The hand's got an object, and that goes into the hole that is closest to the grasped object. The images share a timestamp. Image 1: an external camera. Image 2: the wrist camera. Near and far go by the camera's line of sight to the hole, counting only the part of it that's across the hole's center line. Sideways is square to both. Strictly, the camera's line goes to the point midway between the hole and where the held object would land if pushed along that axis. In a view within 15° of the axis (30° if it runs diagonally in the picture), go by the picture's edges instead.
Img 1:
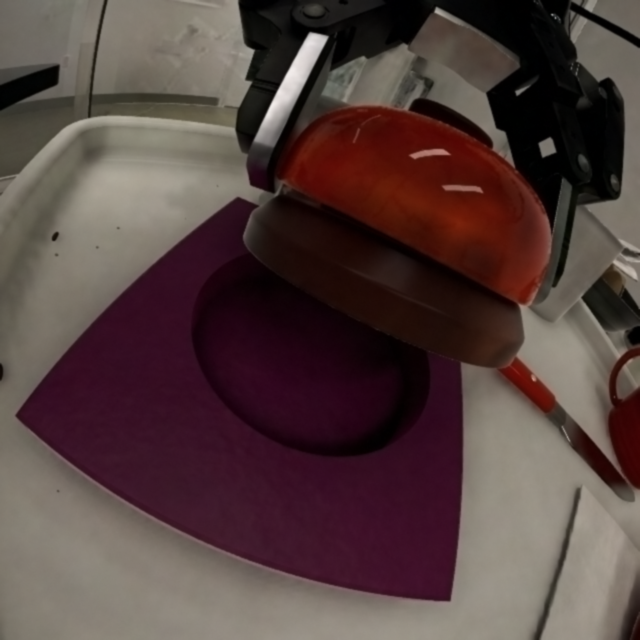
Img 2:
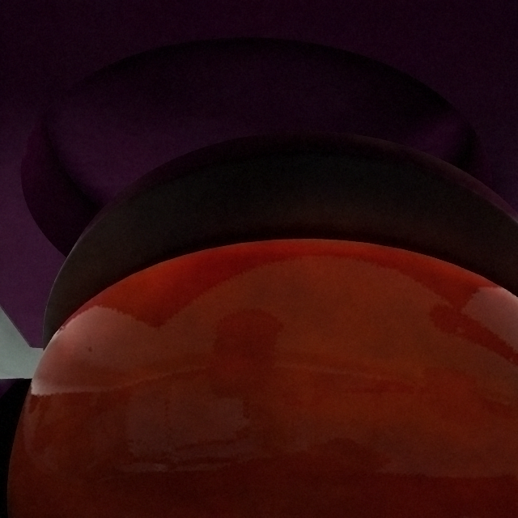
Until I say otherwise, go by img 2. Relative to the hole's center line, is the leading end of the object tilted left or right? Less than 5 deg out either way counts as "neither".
neither
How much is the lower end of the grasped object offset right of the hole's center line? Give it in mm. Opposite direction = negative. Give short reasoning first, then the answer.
Leading end at (300, 359), hole at (255, 227)
Gap along the axis ≈ 23.1 mm
Pushed straight in, it lands at (299, 230)
Its miss has a component of 43.8 px right
Scale that way ≈ 5.9 px/mm
Offset = 43.8 / 5.9 = 7.4 mm
Answer: 7.4
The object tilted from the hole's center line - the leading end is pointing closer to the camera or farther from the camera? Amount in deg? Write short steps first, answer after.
If it were straight, the object would be seen about 69° from end-on
It's seen about 46° from end-on
Its back end leans 69 - 46 = 23° closer to the camera, so its leading end points farther from the camera
Answer: 23 deg farther
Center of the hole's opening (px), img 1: (323, 330)
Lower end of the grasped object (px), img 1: (383, 285)
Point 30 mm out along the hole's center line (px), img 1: (369, 251)
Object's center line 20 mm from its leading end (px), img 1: (416, 212)
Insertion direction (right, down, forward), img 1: [-0.35, 0.64, 0.68]
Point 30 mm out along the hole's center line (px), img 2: (248, 403)
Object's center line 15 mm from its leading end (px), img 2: (300, 445)
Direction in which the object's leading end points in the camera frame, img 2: [0.06, -0.58, 0.81]
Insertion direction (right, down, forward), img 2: [0.03, -0.86, 0.51]
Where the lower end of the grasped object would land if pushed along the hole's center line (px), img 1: (346, 341)
